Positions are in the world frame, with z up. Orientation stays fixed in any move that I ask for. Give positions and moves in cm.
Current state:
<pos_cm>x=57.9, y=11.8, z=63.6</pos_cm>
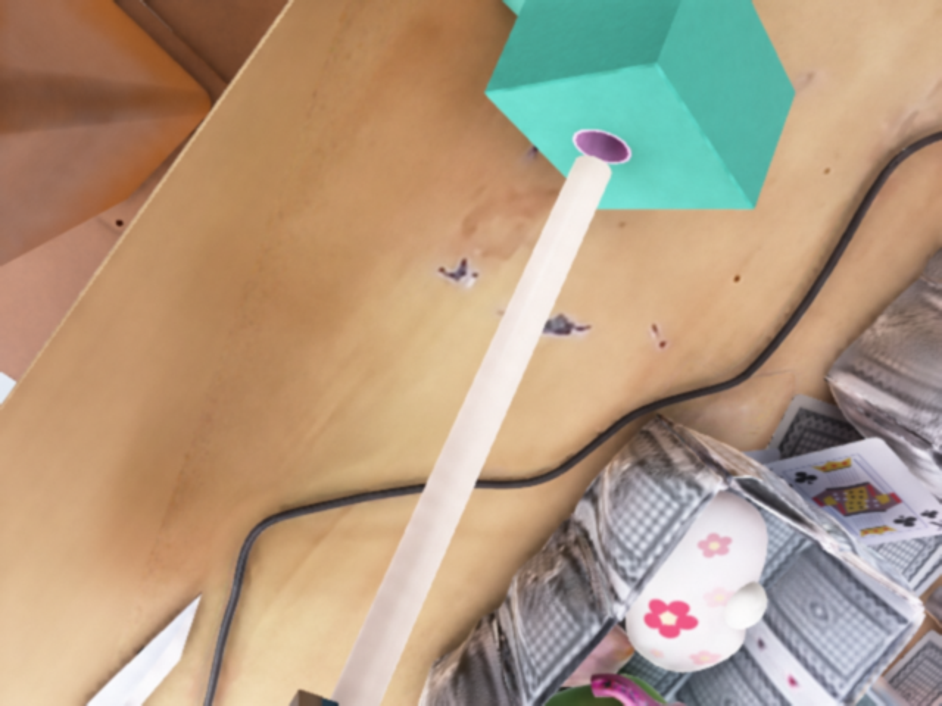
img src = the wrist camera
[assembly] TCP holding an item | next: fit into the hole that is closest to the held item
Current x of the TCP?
57.9
